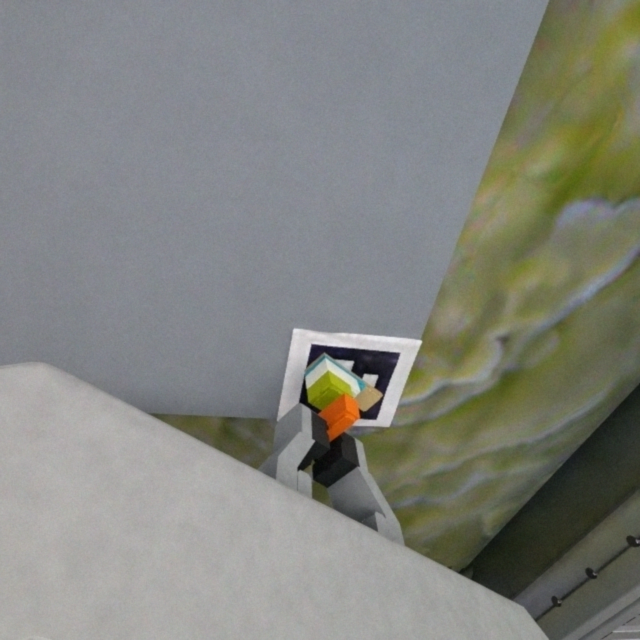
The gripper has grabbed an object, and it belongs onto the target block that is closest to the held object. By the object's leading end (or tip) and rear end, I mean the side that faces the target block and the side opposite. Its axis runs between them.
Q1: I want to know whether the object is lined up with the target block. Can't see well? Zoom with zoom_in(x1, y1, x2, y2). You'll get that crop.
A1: zoom_in(260, 370, 360, 470)
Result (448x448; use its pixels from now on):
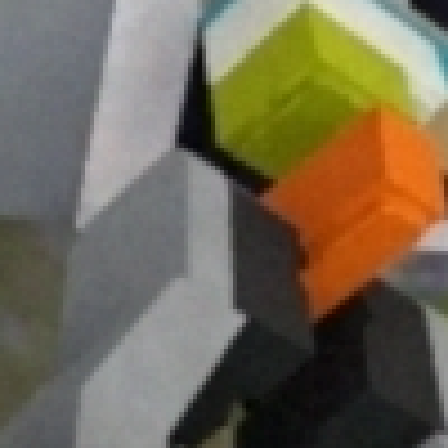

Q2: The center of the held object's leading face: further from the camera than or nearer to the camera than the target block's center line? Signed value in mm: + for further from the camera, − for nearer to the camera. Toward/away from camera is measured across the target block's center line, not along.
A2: -2.7

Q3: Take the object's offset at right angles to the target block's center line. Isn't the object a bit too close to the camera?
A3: Yes
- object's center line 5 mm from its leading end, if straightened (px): [302, 248]
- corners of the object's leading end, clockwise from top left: [163, 275], [378, 100], [436, 140], [220, 309]
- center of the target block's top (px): [322, 147]
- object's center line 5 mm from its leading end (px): [297, 249]
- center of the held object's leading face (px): [295, 210]
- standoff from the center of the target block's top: 10.6 mm

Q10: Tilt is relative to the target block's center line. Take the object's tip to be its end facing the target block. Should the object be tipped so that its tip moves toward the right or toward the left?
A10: Its tip should move toward the left.
